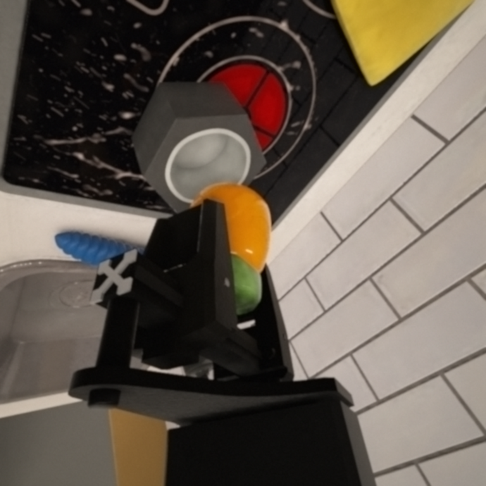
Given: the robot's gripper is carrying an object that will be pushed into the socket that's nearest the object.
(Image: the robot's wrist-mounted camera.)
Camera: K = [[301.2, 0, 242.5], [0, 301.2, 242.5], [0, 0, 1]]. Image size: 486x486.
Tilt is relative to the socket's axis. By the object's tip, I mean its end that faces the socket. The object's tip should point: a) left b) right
a
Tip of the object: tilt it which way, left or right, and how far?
28° to the left
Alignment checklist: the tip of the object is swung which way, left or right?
right
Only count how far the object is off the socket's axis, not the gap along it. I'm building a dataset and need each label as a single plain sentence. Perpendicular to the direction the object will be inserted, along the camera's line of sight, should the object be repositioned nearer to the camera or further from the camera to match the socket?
It should be repositioned nearer to the camera.
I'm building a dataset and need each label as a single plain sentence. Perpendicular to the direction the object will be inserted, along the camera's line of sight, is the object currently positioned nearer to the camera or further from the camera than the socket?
It is positioned further from the camera.
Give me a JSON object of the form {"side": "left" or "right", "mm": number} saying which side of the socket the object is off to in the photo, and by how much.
{"side": "right", "mm": 2.2}
